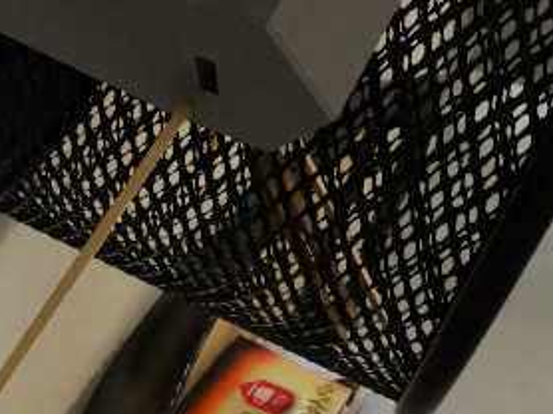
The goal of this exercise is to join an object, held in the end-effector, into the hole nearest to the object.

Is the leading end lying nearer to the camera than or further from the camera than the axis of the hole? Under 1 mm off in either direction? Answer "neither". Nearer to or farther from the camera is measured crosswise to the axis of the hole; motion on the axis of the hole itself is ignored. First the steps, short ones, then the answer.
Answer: Leading end at (193, 97), hole at (206, 75)
Gap along the axis ≈ 0.1 mm
Pushed straight in, it lands at (193, 95)
Its miss has a component of 24.0 px further from the camera
Scale that way ≈ 4.71 px/mm
Offset = 24.0 / 4.71 = 5.1 mm
Final answer: Further

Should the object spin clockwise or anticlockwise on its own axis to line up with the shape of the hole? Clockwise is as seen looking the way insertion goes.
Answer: Anticlockwise

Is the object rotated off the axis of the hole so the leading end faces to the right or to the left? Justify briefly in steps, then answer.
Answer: Leading end at (193, 97)
30 mm back along its center line: (19, 353)
If it were straight, that would be at (41, 366)
The difference has a component of 25.7 px to the left
At about 10.58 px/mm, that's 25.7 / 10.58 = 2.4 mm
Its tail end leans asin(2.4 / 30) = 5° that way, so its leading end points to the right
Final answer: Right

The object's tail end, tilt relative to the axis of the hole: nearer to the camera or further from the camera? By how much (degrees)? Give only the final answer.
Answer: Further, 1°
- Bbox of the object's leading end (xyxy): [183, 85, 203, 108]
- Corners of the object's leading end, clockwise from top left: (193, 85), (203, 92), (193, 108), (183, 101)
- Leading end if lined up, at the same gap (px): (206, 77)
